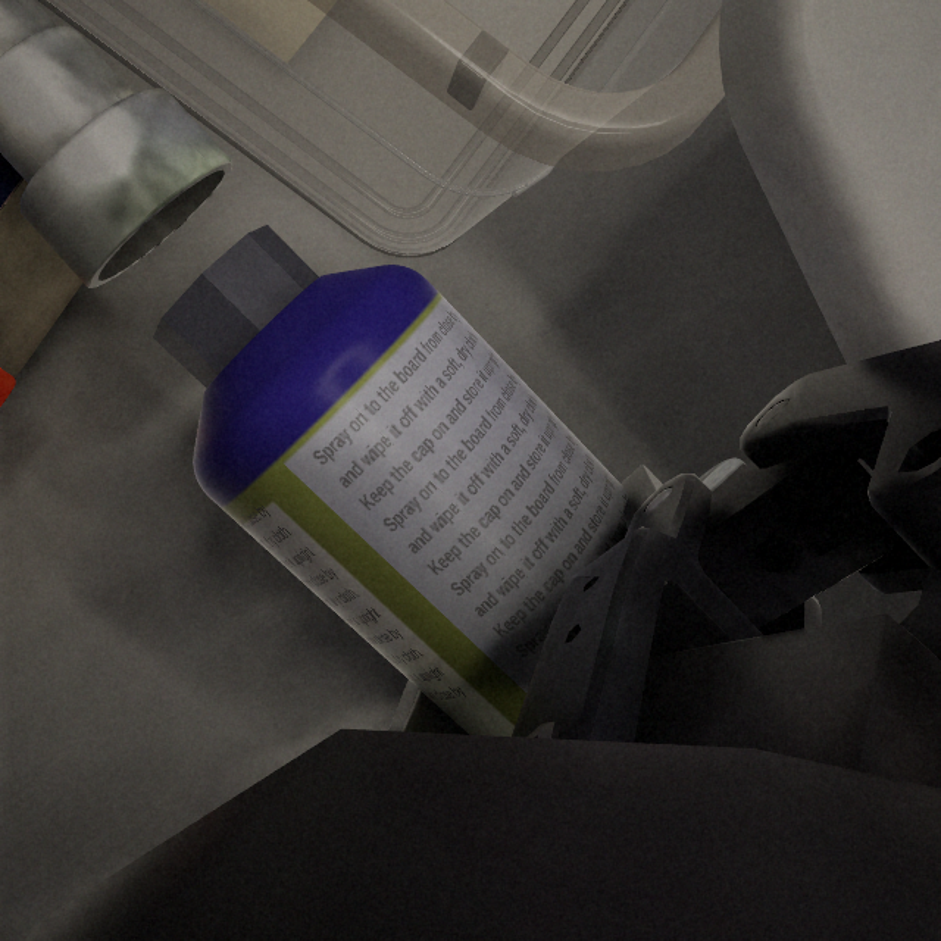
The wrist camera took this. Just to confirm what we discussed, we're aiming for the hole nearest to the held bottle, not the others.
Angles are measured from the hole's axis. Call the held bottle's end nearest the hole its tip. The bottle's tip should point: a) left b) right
b
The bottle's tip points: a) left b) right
a
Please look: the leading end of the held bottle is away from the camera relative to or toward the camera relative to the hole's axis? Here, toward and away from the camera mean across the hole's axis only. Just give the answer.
toward
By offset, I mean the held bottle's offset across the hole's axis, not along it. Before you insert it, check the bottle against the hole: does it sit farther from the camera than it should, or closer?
Closer
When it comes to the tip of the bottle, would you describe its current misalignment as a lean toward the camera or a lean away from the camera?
Away
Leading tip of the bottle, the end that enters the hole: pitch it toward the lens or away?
Toward the lens
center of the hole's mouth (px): (162, 225)
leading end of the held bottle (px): (210, 280)
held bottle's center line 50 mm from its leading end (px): (428, 494)
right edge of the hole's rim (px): (224, 170)
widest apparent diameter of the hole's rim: 166 px
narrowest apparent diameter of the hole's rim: 23 px
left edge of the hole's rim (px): (98, 281)
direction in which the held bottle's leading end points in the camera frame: [-0.69, -0.69, -0.21]
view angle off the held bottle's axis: 83°
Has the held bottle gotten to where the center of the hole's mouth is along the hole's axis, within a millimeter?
no
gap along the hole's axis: 12 mm
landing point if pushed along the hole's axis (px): (157, 223)
